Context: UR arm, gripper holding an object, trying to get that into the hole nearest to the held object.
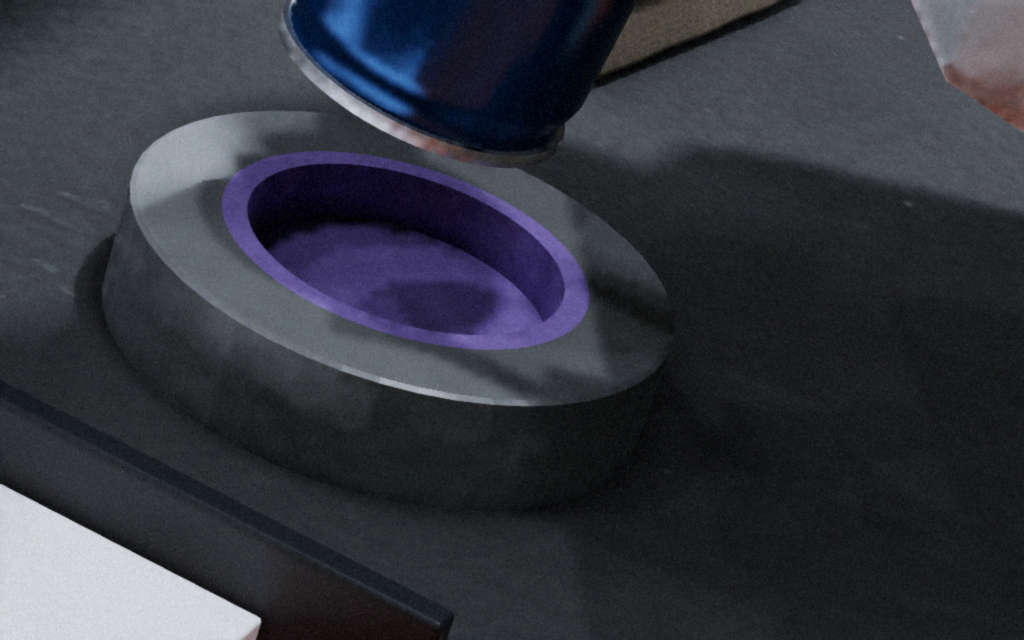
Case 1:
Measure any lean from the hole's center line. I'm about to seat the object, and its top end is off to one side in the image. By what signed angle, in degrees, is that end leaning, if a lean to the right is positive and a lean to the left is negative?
8°

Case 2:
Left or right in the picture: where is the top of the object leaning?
Right

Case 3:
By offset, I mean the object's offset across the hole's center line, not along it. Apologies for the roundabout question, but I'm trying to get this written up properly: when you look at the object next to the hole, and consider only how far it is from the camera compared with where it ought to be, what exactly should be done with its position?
Move it farther from the camera

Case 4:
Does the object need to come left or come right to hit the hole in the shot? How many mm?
Right, 6.6 mm

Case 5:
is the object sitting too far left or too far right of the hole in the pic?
too far left

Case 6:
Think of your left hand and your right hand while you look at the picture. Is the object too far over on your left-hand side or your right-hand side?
It's too far over on the left-hand side.
